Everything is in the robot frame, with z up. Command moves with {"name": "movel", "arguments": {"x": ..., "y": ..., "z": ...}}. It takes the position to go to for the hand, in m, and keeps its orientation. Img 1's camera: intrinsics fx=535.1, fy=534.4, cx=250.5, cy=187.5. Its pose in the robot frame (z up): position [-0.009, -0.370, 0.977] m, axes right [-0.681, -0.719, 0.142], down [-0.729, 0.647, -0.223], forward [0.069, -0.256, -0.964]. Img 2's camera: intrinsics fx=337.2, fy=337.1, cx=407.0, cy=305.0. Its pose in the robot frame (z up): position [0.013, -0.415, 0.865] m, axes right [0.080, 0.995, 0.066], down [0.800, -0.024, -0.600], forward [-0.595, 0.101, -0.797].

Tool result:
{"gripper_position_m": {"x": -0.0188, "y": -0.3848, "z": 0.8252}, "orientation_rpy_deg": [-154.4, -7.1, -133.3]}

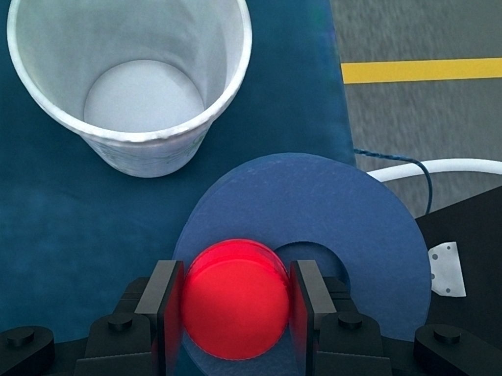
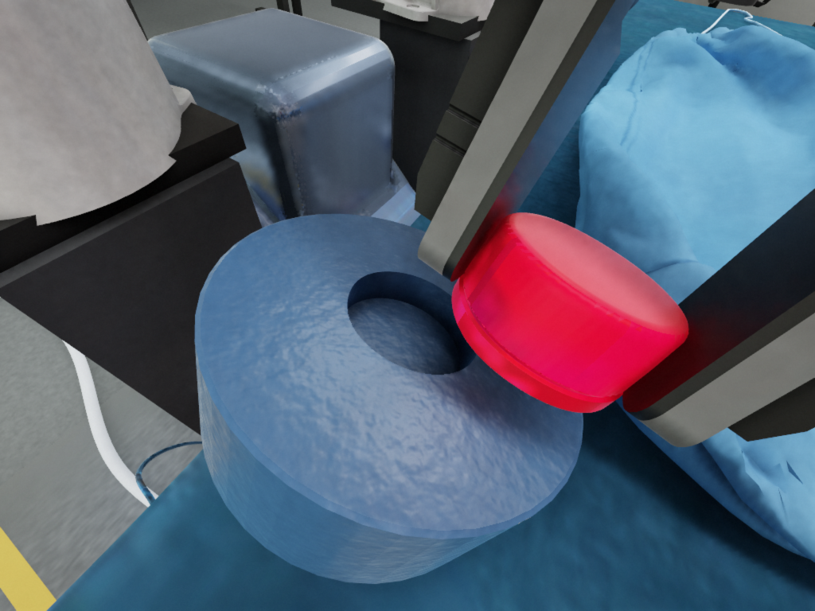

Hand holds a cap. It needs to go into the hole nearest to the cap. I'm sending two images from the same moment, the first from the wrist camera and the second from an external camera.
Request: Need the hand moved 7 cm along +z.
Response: {"name": "movel", "arguments": {"x": -0.0188, "y": -0.3848, "z": 0.8952}}
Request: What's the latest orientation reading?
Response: [-154.4, -7.1, -133.3]
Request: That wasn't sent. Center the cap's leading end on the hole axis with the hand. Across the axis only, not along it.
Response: {"name": "movel", "arguments": {"x": -0.0370, "y": -0.3971, "z": 0.8259}}
